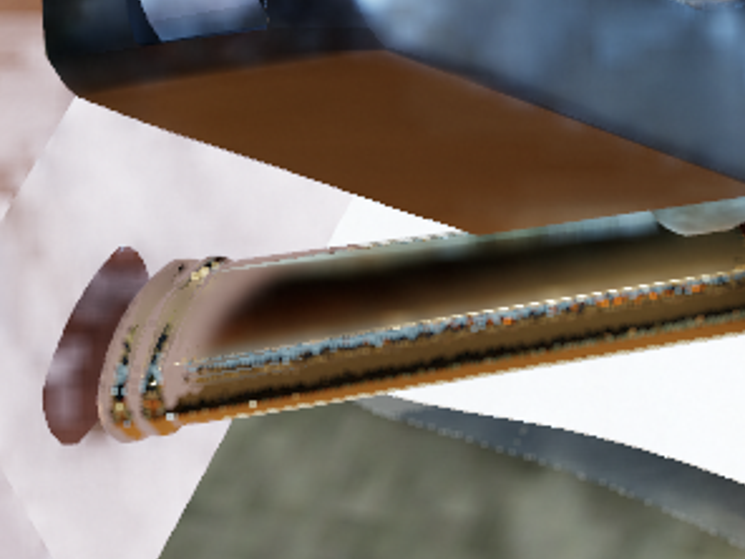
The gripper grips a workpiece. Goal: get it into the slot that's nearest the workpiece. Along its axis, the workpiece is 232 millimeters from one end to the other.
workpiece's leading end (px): [132, 354]
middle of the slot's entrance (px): [98, 345]
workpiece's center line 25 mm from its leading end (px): [359, 320]
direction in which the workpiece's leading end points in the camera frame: [-0.79, 0.11, 0.60]
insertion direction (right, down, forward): [-0.82, 0.05, 0.56]
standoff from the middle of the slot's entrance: 2.7 mm
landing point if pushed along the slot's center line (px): [107, 356]
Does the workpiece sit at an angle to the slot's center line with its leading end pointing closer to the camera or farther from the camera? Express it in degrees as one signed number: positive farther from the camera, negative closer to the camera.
2
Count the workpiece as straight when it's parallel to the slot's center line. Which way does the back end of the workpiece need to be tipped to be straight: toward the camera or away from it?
The back end needs to be tipped away from the camera.
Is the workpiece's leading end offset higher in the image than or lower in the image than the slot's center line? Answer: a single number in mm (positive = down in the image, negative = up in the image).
1.1
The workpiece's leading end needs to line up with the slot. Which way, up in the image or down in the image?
up
